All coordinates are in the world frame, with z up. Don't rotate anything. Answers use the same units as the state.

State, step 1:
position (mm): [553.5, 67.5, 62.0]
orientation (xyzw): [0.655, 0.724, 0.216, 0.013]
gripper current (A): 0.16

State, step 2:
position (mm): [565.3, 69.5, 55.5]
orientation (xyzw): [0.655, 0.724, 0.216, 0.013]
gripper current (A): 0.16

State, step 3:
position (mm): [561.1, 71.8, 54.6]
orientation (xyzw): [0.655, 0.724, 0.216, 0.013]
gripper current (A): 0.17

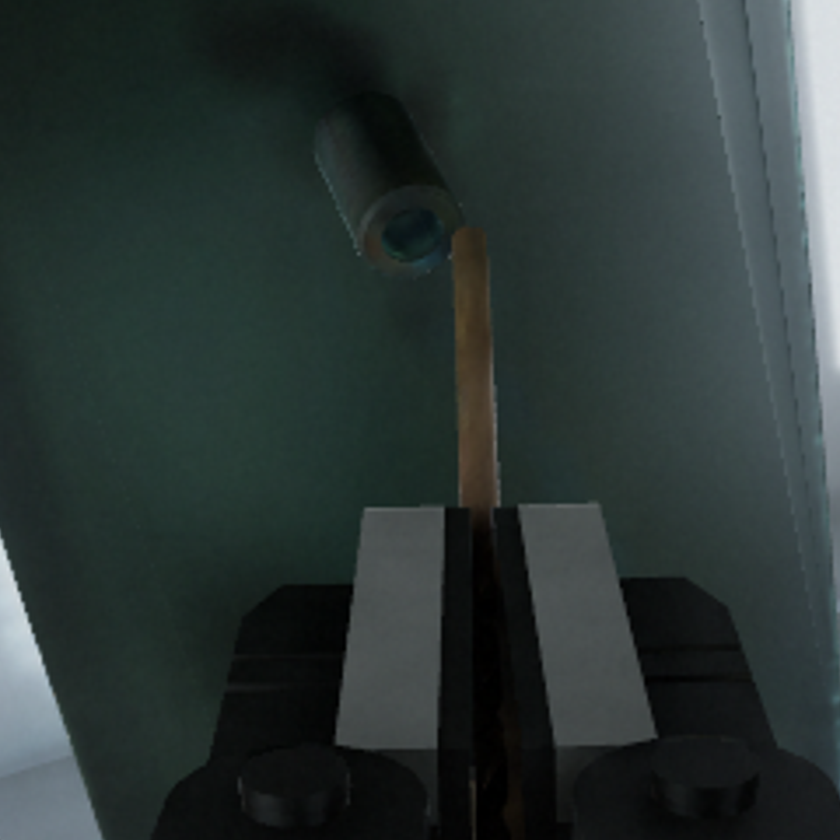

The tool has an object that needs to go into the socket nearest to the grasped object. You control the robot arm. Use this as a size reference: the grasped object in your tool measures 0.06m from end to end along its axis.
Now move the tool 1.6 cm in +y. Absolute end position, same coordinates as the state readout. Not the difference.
[561.1, 87.8, 54.6]
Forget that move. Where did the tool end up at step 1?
[553.5, 67.5, 62.0]
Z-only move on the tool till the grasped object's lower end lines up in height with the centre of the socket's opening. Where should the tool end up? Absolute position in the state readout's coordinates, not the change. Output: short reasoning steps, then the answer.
Now at [561.1, 71.8, 54.6]
Move by [0.0, 0.0, -0.7]
x: 561.1 + 0.0 = 561.1
y: 71.8 + 0.0 = 71.8
z: 54.6 - 0.7 = 53.9
Final answer: [561.1, 71.8, 53.9]
